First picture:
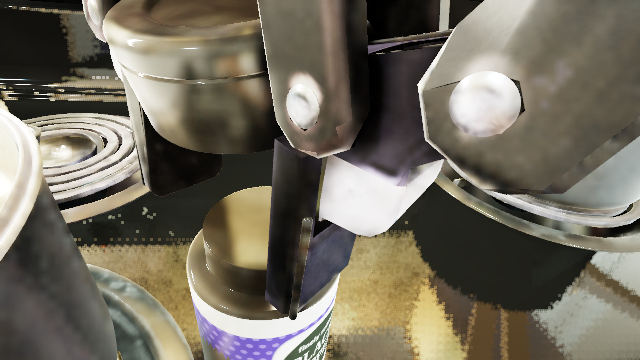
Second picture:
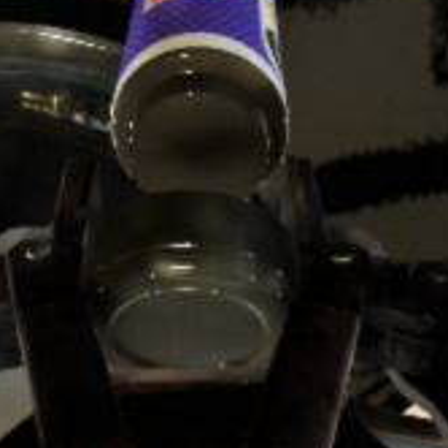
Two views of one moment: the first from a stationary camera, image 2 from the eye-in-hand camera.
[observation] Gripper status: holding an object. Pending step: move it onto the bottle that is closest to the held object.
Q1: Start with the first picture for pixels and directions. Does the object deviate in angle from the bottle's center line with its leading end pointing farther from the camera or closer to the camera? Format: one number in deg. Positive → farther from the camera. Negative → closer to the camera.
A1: 10

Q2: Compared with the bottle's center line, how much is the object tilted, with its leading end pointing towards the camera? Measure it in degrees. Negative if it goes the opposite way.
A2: -10

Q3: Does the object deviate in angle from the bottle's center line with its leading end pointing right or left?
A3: right

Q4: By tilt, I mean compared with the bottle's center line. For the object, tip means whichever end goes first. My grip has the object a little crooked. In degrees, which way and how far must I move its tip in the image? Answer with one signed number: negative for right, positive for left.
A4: 11°

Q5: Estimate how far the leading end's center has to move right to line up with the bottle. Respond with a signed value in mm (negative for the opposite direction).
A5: 2.0

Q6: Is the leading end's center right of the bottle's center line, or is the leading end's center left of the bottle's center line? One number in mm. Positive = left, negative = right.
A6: 2.0

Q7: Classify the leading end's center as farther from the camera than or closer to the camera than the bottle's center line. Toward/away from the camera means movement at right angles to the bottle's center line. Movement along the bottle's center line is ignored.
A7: closer
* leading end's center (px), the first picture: [258, 87]
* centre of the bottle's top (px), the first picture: [267, 220]
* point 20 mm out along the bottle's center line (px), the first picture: [267, 158]
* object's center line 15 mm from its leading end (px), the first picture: [240, 10]
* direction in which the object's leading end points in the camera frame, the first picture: [0.08, 0.70, 0.71]
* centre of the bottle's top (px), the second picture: [198, 157]
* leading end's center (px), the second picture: [191, 260]
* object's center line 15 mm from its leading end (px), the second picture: [189, 322]
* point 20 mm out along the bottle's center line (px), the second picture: [196, 204]
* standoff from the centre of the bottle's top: 37.7 mm
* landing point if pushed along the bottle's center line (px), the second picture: [196, 164]
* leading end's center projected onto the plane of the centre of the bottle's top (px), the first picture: [259, 222]

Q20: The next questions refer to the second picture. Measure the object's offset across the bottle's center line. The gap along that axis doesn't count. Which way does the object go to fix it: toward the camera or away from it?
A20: Toward the camera, 2.1 mm.

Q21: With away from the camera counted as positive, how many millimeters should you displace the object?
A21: -2.1 mm
